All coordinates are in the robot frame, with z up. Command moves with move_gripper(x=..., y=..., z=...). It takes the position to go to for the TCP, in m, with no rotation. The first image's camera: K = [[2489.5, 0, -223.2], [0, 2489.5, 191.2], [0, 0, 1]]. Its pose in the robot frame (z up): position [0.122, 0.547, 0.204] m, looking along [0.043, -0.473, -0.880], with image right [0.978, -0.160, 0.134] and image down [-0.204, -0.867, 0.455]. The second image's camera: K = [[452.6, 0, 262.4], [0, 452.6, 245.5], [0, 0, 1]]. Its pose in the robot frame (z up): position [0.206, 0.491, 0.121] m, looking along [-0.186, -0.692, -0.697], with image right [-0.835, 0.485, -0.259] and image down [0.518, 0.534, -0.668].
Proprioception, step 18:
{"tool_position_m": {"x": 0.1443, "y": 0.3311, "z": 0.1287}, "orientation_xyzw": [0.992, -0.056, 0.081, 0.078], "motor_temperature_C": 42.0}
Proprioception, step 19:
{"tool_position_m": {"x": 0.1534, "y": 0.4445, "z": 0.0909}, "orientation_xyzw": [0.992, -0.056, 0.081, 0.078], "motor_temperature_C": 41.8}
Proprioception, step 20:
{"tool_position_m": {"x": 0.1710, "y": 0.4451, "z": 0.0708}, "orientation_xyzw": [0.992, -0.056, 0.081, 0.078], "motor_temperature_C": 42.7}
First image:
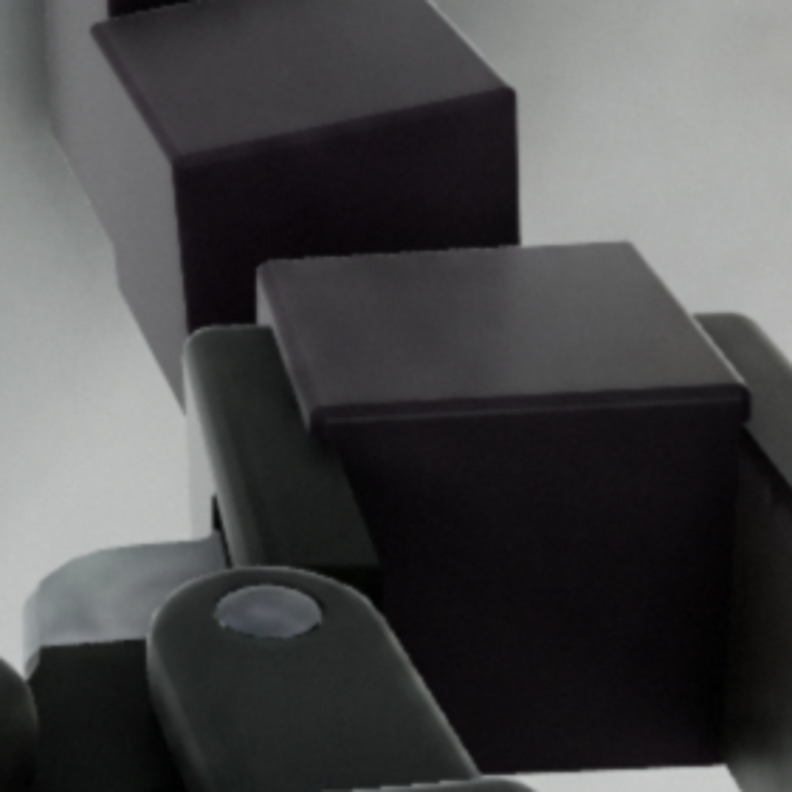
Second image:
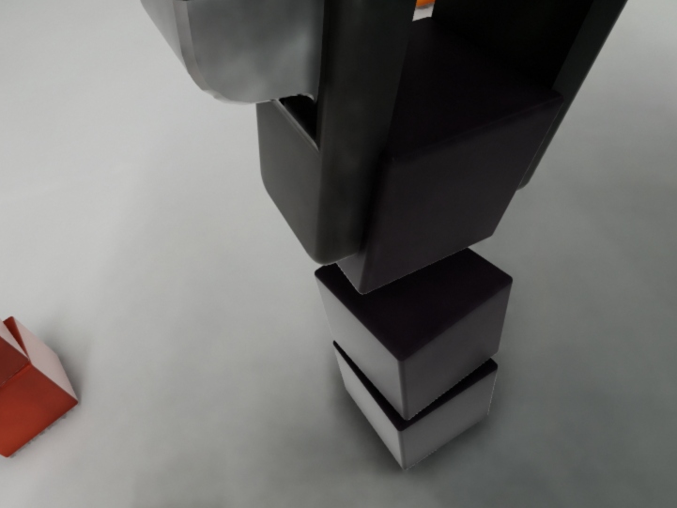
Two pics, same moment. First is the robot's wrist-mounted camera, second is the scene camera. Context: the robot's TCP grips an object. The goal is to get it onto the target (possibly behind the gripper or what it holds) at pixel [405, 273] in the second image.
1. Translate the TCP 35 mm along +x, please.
move_gripper(x=0.2060, y=0.4451, z=0.0708)
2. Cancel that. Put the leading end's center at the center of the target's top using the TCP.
move_gripper(x=0.1699, y=0.4490, z=0.0571)
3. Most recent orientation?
[0.992, -0.056, 0.081, 0.078]
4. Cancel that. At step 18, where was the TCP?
{"x": 0.1443, "y": 0.3311, "z": 0.1287}
